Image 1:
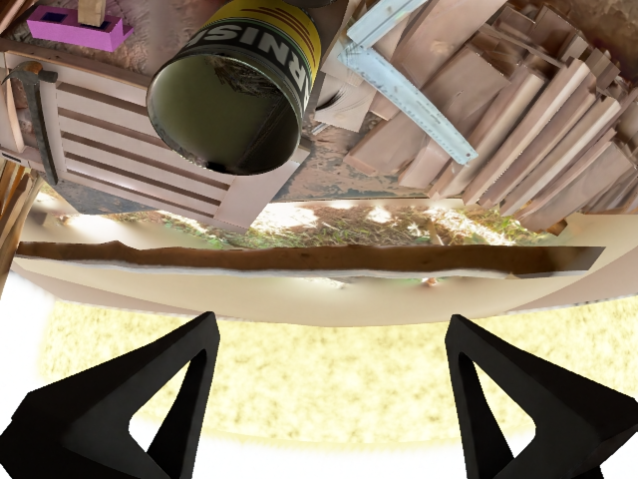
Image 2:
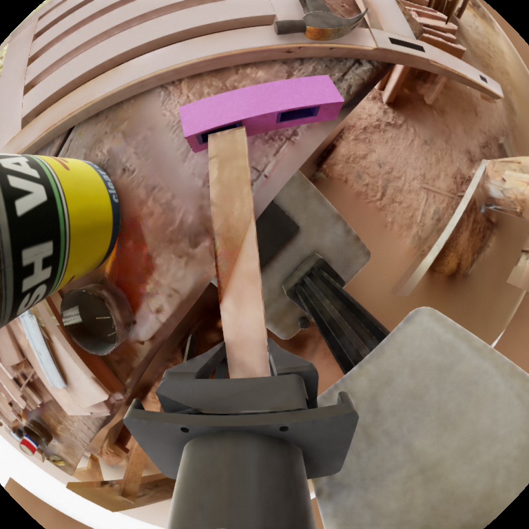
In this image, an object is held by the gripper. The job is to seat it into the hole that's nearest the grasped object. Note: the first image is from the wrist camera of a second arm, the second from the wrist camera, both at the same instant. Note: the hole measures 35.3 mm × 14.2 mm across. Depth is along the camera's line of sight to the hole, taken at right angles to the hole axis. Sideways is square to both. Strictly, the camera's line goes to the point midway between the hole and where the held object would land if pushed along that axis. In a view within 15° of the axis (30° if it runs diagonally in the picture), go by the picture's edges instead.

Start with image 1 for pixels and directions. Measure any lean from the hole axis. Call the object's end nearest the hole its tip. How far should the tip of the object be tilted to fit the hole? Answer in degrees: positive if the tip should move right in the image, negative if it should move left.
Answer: +8°
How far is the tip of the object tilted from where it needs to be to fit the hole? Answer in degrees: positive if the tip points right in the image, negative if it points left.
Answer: -8°
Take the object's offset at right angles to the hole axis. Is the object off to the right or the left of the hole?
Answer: It's off to the left.
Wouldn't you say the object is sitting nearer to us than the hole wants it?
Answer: No
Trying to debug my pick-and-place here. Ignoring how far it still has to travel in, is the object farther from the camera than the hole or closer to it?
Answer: Farther
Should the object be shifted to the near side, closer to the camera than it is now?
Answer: Yes
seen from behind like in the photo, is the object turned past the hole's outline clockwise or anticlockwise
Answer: anticlockwise
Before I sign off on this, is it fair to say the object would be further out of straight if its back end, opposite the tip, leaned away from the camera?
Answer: No
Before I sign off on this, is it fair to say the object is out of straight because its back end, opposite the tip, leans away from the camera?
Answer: No
